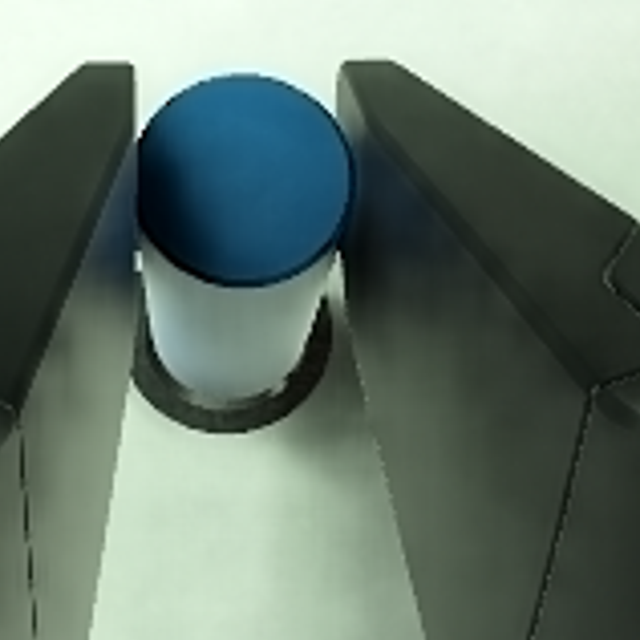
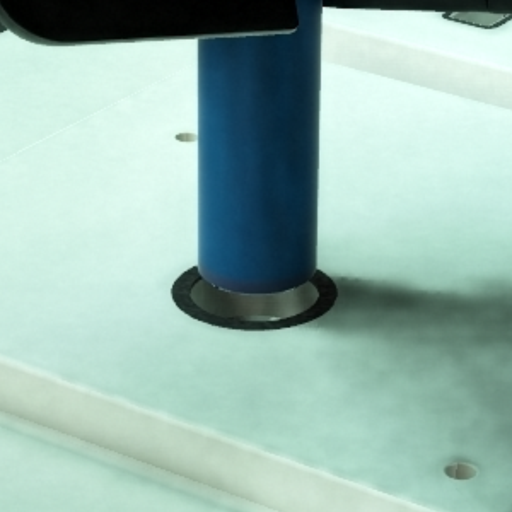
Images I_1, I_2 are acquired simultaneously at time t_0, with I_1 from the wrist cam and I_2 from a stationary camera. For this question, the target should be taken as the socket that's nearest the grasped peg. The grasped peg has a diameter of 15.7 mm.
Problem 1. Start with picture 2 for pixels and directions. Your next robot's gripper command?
It's lined up and straight, so slide it straight in.
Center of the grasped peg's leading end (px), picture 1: [229, 323]
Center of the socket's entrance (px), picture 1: [225, 329]
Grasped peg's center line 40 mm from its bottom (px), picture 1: [239, 213]
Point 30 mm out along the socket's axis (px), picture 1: [235, 250]
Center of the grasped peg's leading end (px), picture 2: [257, 269]
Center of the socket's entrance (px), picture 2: [254, 291]
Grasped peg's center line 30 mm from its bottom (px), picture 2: [259, 60]
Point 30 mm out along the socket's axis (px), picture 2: [258, 82]
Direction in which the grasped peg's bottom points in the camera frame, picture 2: [-0.05, 0.91, 0.42]
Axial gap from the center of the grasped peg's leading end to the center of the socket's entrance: 3 mm
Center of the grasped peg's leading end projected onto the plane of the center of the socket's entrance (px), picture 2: [256, 291]
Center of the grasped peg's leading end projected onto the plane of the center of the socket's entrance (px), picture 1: [228, 331]
